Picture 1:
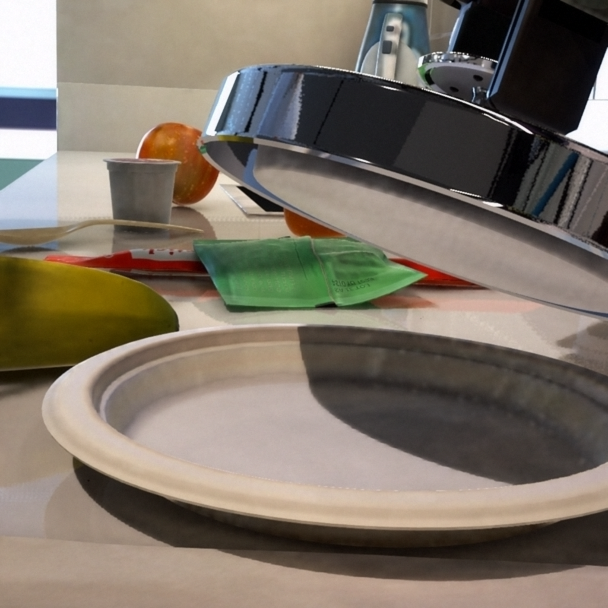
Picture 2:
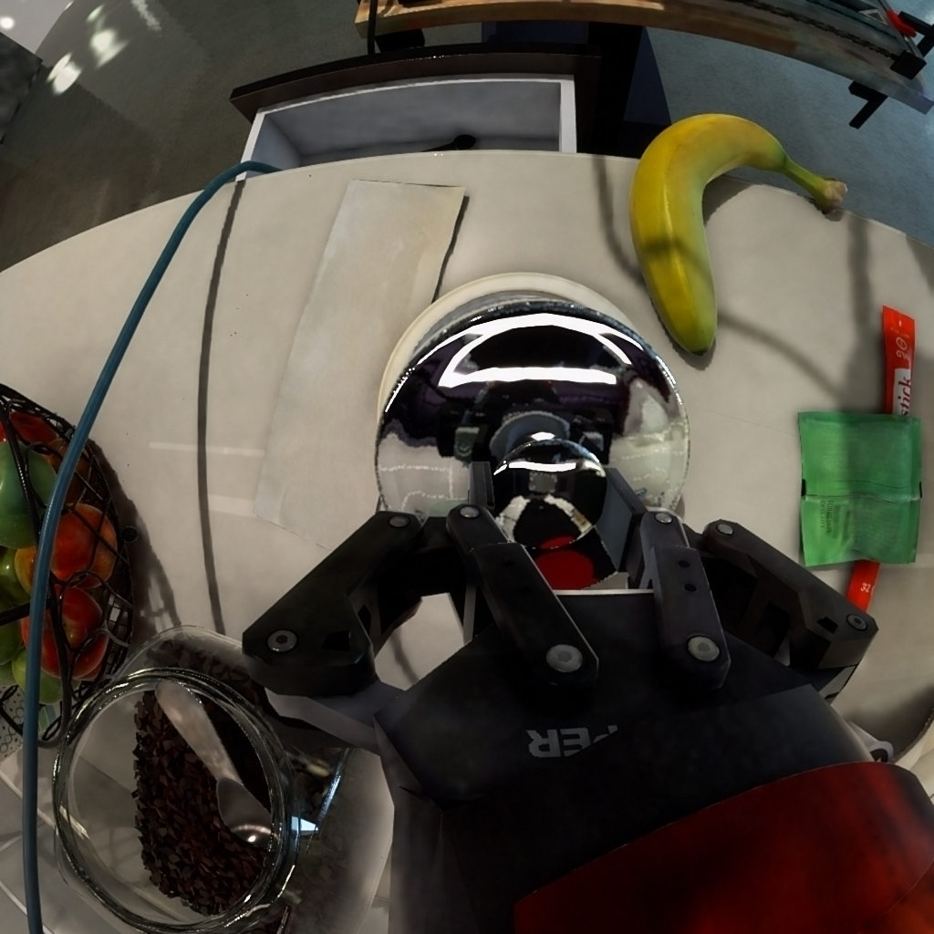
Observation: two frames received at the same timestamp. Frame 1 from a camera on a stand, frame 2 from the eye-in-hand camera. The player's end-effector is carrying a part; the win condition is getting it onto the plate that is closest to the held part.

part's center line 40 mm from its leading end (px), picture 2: (547, 495)
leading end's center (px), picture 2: (533, 453)
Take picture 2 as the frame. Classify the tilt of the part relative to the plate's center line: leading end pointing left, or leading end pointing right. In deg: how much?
left, 8°
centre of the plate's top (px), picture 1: (359, 387)
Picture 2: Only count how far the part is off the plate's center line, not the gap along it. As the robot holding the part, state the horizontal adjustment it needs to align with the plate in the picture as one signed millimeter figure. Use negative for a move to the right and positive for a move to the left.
+6.0 mm
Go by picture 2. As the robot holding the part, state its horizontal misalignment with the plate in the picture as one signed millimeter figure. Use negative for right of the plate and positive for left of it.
-6.0 mm
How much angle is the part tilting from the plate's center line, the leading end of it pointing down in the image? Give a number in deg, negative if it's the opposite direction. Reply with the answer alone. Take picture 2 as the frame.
-21
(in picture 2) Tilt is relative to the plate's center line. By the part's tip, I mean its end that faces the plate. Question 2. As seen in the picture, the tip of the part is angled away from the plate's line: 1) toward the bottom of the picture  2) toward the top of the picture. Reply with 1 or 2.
2
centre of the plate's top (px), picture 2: (521, 411)
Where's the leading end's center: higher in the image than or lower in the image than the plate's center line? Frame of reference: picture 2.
lower
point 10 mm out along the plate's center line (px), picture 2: (521, 409)
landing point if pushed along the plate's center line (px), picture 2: (533, 453)
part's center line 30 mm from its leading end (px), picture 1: (480, 134)
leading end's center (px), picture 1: (439, 245)
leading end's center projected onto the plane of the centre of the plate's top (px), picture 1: (429, 378)
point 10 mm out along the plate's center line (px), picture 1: (361, 348)
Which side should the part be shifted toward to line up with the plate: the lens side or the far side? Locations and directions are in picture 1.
the lens side
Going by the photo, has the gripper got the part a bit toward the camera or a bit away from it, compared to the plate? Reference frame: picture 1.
A bit away from the camera, 13.0 mm.
